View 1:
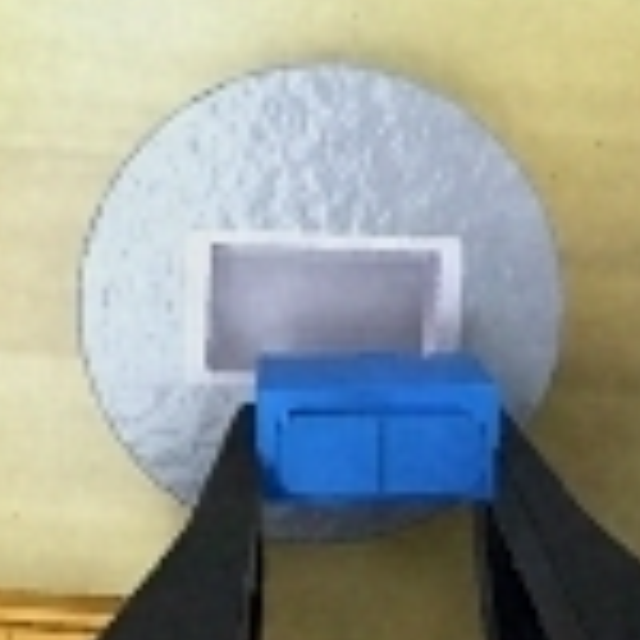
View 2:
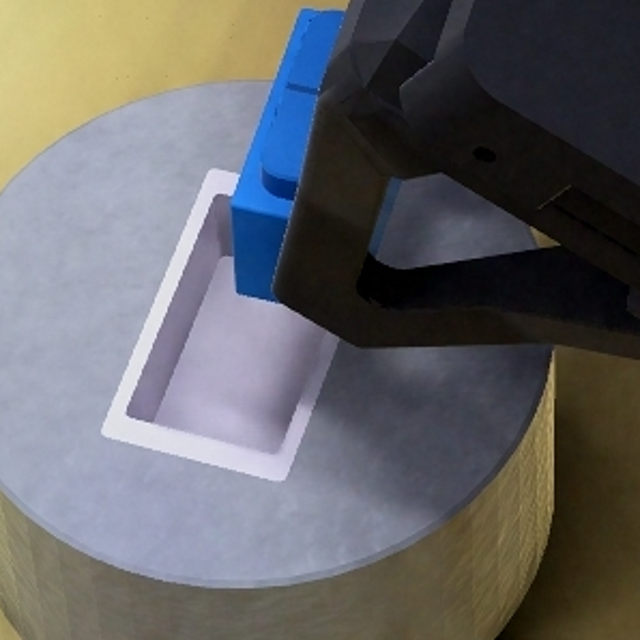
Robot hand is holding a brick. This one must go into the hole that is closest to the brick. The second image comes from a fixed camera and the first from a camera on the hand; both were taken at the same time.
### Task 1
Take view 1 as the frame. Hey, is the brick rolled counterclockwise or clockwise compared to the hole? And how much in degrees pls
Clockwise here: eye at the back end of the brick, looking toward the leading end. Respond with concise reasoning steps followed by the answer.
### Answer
Across its leading end, its midline runs from (258, 407) to (476, 405)
Matched to the hole, that would run from (258, 404) to (476, 409)
So it's rolled about 2° counterclockwise
Answer: counterclockwise, 2 deg
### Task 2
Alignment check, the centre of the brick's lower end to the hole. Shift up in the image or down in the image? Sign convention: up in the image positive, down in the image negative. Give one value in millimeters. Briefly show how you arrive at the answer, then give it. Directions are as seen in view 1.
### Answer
Leading end at (368, 407), hole at (322, 312)
Gap along the axis ≈ 21.3 mm
Pushed straight in, it lands at (357, 375)
Its miss has a component of 64.0 px down in the image
Scale that way ≈ 6.11 px/mm
Offset = 64.0 / 6.11 = 10.5 mm
Answer: 10.5
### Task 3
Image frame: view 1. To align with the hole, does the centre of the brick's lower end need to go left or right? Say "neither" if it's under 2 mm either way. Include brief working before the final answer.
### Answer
Leading end at (368, 407), hole at (322, 312)
Gap along the axis ≈ 21.3 mm
Pushed straight in, it lands at (357, 375)
Its miss has a component of 34.0 px right
Scale that way ≈ 6.22 px/mm
Offset = 34.0 / 6.22 = 5.5 mm
Answer: left
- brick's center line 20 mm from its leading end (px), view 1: (379, 447)
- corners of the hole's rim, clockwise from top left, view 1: (209, 243), (440, 251), (433, 378), (206, 372)
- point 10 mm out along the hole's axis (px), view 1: (325, 322)
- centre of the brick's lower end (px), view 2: (329, 207)
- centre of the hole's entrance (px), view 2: (246, 321)
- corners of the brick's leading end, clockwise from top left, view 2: (304, 96), (422, 122), (354, 321), (233, 293)
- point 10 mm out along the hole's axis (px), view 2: (242, 277)
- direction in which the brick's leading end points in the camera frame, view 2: [0.07, 0.59, 0.80]
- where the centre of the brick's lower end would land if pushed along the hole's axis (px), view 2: (335, 303)
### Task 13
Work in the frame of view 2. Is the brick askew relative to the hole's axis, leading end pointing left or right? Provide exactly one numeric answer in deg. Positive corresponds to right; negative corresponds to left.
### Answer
-1
